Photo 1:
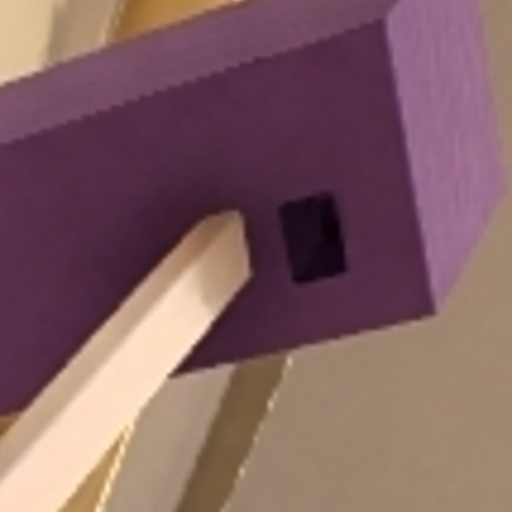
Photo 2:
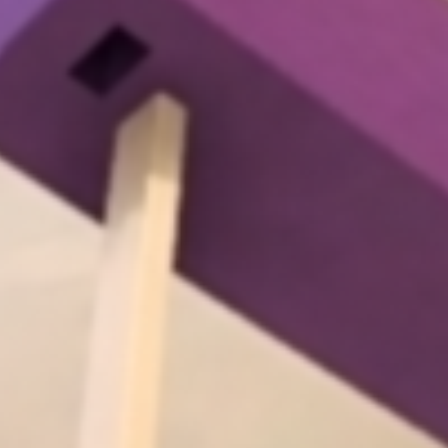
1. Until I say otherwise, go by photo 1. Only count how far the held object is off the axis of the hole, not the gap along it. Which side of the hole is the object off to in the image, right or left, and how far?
Left, 6.2 mm

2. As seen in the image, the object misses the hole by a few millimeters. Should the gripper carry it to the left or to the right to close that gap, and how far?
To the right, 6.2 mm

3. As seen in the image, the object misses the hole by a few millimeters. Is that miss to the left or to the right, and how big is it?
To the left, 6.2 mm

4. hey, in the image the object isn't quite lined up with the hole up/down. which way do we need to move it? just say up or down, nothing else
up

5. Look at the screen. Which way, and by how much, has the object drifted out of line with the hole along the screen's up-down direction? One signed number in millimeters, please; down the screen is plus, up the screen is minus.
+1.8 mm
